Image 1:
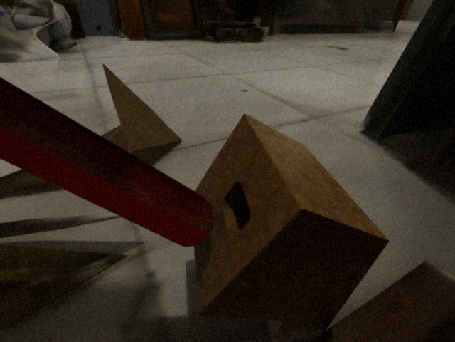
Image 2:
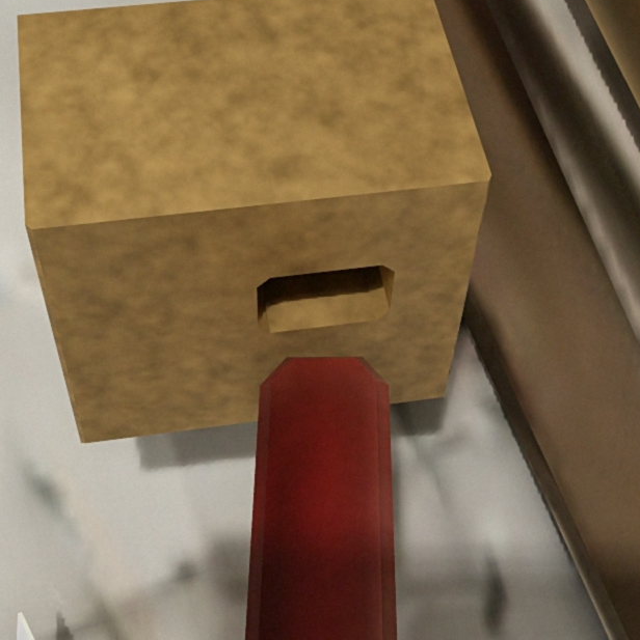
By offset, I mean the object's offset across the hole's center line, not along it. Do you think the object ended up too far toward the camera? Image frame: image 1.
No
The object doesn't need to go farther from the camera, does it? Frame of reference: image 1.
No, it doesn't.
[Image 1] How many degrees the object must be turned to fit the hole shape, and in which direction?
2° clockwise
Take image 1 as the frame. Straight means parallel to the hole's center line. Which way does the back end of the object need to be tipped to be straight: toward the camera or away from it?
The back end needs to be tipped toward the camera.
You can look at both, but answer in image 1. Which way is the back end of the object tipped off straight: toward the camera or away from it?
The back end is tipped away from the camera.
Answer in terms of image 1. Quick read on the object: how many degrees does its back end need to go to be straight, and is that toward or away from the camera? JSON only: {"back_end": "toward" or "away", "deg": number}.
{"back_end": "toward", "deg": 3}
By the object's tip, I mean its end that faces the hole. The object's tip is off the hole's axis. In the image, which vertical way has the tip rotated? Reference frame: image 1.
Down
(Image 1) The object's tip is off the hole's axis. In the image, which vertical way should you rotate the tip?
Up
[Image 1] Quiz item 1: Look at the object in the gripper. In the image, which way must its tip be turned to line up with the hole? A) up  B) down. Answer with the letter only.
A
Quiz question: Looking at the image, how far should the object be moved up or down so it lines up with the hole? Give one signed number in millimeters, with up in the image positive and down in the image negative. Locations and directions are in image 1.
+10.2 mm
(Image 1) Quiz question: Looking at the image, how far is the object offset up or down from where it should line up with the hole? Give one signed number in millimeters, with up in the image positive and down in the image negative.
-10.2 mm
